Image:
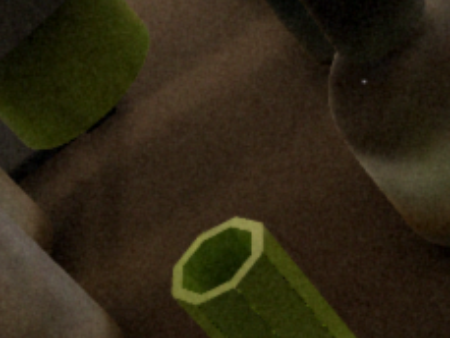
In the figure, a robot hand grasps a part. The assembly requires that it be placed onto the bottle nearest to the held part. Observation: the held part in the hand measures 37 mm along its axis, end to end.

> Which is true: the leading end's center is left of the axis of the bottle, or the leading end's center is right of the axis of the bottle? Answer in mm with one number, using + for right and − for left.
+1.8
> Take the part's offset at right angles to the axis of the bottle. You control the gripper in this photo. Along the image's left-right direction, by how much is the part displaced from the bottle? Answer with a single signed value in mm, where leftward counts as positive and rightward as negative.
-1.8 mm
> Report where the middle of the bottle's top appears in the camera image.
[215, 260]
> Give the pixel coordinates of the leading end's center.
[88, 90]
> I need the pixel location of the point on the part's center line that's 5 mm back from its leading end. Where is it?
[57, 56]
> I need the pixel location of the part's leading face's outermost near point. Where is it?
[110, 114]
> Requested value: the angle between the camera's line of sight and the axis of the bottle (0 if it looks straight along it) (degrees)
56.6°
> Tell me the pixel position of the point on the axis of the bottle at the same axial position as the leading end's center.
[74, 102]
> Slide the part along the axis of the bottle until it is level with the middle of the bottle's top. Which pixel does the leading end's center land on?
[228, 250]
